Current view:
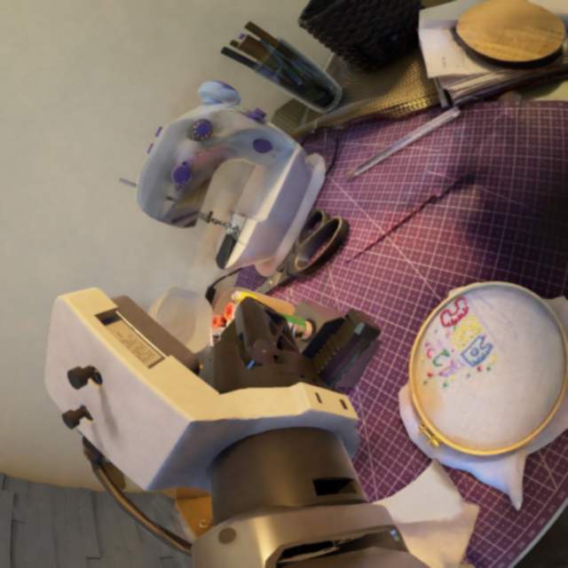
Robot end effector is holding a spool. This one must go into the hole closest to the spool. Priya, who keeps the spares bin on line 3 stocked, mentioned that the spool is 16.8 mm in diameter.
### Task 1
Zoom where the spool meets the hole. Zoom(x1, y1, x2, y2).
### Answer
zoom(260, 280, 360, 380)
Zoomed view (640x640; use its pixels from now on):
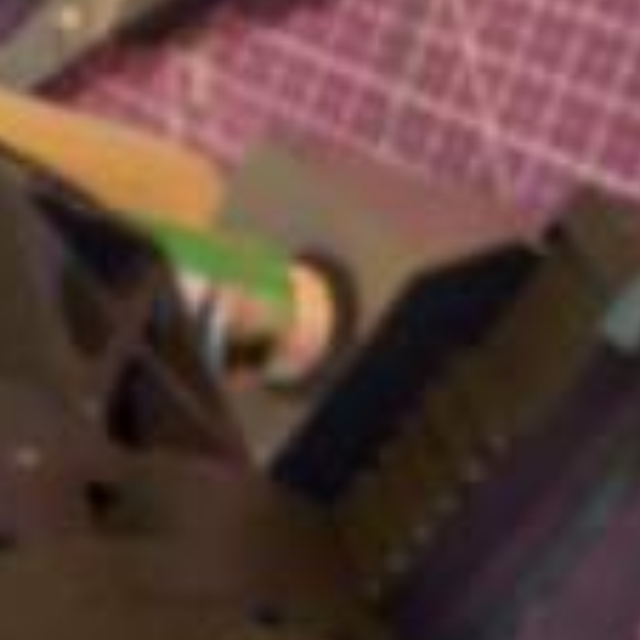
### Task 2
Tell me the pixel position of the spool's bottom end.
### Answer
x=291, y=323
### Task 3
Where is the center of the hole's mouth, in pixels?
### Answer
x=304, y=326
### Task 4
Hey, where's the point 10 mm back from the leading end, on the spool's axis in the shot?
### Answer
x=227, y=309
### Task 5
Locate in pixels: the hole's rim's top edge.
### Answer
x=321, y=249
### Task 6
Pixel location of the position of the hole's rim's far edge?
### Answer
x=254, y=315
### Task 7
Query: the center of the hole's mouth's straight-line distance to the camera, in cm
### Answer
21.2 cm
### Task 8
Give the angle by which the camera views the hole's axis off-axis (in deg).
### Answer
47.7
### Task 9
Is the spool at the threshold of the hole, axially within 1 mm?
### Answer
Yes
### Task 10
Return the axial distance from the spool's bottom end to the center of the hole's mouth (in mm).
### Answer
0.4
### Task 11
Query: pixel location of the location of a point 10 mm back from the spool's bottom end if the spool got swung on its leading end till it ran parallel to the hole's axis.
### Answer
x=227, y=309
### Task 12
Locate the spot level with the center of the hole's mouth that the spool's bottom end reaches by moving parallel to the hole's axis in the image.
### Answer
x=294, y=324
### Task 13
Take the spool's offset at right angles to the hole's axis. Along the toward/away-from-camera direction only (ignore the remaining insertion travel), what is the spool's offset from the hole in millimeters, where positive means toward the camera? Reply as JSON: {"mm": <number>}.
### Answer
{"mm": -1.8}
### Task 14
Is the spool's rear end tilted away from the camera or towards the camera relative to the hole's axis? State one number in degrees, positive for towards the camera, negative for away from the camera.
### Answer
-0.2
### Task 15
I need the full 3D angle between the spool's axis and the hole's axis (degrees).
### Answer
0.5
